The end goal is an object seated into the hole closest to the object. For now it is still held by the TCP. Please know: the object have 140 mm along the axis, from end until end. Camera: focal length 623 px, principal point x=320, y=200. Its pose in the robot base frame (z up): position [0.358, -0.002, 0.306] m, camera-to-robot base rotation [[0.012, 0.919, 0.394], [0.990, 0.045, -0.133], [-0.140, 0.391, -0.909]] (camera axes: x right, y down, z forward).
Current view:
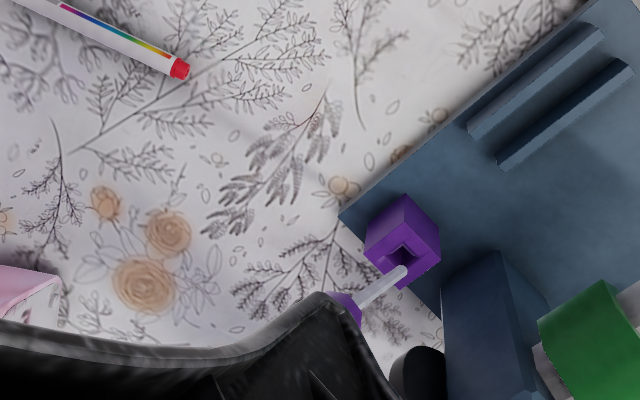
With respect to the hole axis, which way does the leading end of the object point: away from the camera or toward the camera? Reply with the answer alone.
away

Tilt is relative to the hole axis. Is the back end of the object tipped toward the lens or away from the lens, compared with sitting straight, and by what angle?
Toward the lens, 19°

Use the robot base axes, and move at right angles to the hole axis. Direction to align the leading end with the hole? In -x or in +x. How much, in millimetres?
+x, 7.4 mm

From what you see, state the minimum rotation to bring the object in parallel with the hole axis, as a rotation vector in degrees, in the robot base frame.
[-13, 18, 0]

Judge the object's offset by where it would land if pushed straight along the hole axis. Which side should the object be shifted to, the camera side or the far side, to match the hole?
The far side, 7.4 mm.

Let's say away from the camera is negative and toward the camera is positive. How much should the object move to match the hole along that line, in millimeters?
-7.4 mm

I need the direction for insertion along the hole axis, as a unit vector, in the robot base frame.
[0.00, 0.00, -1.00]

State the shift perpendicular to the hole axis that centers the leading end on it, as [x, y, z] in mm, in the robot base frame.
[7.4, -0.5, 0.0]

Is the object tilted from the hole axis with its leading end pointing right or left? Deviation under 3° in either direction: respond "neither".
right

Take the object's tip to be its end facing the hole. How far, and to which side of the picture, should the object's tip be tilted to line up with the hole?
13° to the left

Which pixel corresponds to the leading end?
x=402, y=270

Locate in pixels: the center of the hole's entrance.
x=401, y=257

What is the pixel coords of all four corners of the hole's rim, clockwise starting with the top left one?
x=384, y=255, x=402, y=242, x=419, y=258, x=400, y=272

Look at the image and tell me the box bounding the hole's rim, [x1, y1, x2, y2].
[384, 242, 419, 272]

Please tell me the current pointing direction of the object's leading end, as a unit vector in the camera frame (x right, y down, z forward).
[0.36, -0.06, 0.93]

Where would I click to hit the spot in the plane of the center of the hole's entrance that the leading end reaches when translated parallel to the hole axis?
x=403, y=243

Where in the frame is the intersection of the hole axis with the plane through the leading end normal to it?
x=400, y=285
